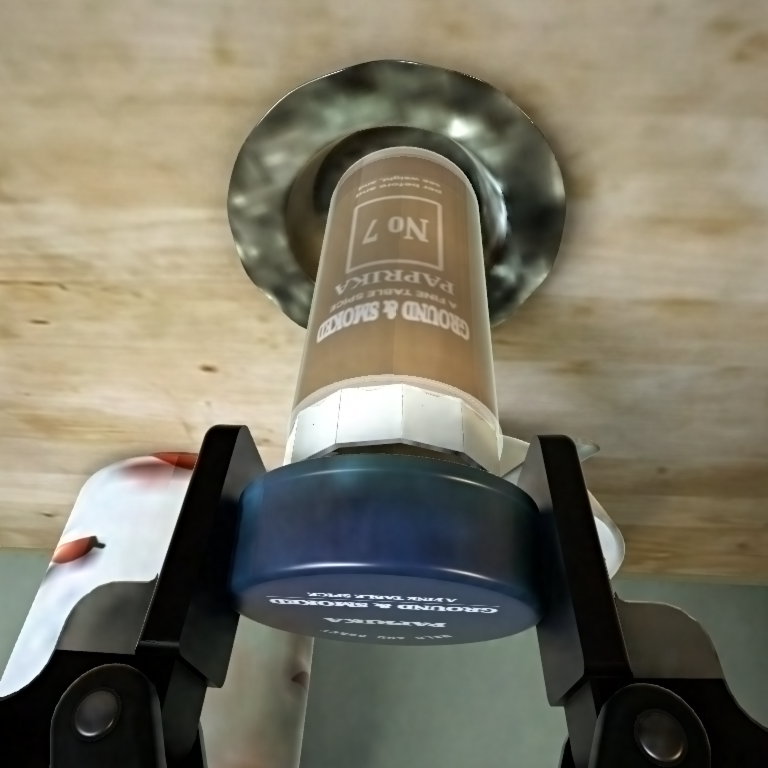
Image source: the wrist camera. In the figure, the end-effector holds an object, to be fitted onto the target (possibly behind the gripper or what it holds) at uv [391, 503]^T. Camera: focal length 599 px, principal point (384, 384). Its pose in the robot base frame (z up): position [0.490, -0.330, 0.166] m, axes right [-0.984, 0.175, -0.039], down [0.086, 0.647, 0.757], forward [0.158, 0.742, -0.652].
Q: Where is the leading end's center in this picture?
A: (388, 520)
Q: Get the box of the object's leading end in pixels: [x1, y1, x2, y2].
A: [239, 452, 540, 565]
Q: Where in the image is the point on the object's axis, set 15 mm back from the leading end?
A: (384, 609)
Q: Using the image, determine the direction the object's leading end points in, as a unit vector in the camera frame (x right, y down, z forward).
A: [0.05, -0.83, 0.55]
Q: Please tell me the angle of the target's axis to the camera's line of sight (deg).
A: 61°
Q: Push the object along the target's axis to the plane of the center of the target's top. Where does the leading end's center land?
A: (390, 469)
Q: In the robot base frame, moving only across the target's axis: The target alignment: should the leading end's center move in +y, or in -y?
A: +y
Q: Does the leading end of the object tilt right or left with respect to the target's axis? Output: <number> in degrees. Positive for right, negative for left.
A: 0
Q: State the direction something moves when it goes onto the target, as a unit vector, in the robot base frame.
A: [0.00, 0.00, -1.00]
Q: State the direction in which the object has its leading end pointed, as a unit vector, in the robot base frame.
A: [-0.03, -0.12, -0.99]
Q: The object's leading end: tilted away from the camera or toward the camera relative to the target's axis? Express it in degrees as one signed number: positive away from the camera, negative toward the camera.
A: -7
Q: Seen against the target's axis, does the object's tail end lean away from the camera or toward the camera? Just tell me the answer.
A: away
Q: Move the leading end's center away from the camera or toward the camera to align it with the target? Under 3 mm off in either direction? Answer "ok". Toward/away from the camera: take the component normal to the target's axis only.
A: away
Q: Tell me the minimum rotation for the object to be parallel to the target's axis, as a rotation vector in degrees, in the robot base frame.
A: [7, -2, 0]
